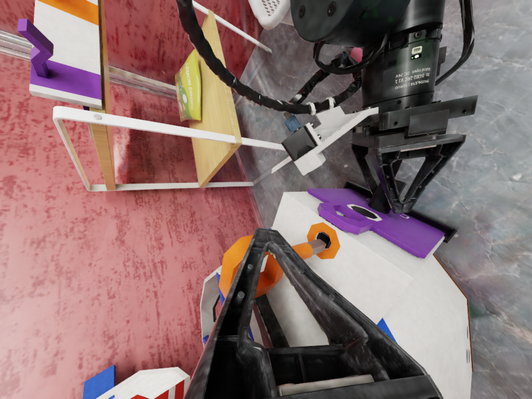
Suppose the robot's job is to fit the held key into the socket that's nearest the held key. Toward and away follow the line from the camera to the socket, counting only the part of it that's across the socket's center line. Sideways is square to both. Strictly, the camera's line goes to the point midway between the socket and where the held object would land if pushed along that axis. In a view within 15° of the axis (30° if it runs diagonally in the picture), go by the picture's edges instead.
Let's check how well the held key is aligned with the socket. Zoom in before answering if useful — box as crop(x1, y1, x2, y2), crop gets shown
crop(270, 200, 370, 300)
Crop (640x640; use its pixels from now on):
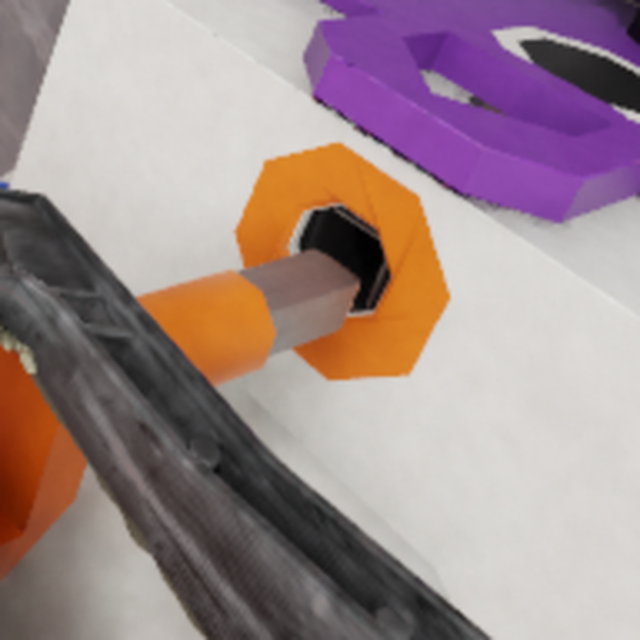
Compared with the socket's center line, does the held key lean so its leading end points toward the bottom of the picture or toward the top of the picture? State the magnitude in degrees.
0°
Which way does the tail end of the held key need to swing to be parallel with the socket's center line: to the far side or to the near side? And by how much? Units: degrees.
1° to the near side
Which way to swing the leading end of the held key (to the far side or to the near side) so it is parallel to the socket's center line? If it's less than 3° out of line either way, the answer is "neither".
neither
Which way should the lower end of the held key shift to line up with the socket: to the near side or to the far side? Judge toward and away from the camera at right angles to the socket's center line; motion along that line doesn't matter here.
Far side
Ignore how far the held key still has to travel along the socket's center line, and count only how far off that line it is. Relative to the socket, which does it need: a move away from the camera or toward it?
away
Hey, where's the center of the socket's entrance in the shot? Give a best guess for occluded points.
(333, 262)
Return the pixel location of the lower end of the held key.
(338, 284)
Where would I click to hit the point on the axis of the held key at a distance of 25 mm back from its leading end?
(218, 325)
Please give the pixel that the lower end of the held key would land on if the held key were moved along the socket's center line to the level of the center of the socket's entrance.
(357, 278)
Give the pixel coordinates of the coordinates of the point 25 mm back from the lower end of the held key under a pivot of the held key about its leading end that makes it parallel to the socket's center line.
(221, 326)
